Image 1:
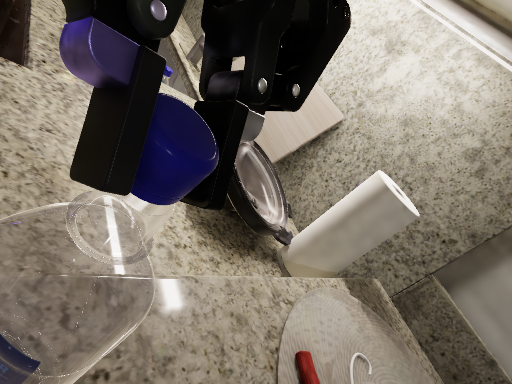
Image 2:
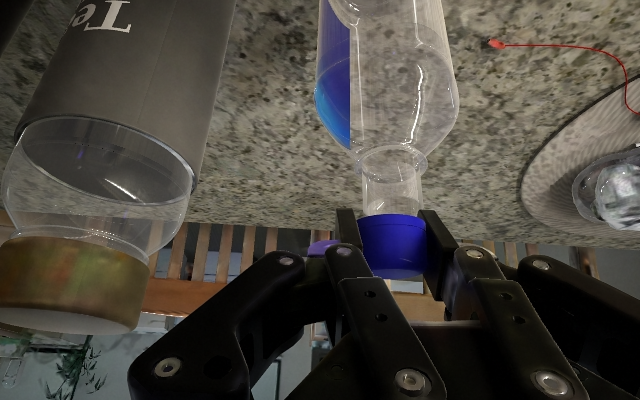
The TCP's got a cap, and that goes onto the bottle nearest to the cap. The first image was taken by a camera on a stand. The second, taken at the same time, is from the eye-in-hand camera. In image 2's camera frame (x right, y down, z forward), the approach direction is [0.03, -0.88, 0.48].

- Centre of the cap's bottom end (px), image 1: (148, 165)
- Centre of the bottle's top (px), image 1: (144, 189)
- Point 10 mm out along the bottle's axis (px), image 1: (160, 169)
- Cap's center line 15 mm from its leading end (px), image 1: (177, 137)
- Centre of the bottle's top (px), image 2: (392, 209)
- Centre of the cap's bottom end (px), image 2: (387, 225)
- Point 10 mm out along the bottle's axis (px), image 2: (394, 230)
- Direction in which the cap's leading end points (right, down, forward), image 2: [0.02, -0.93, 0.36]
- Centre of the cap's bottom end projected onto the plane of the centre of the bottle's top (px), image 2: (386, 206)
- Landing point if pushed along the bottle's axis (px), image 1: (134, 182)
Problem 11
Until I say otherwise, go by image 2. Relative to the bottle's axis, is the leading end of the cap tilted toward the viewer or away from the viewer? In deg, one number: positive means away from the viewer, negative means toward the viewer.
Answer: -8
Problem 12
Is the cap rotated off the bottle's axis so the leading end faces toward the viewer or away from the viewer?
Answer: Toward
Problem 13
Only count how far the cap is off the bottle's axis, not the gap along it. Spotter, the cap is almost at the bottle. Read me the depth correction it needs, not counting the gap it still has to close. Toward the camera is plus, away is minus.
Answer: -2.8 mm
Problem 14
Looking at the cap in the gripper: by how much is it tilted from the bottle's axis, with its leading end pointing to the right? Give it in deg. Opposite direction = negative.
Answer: 1
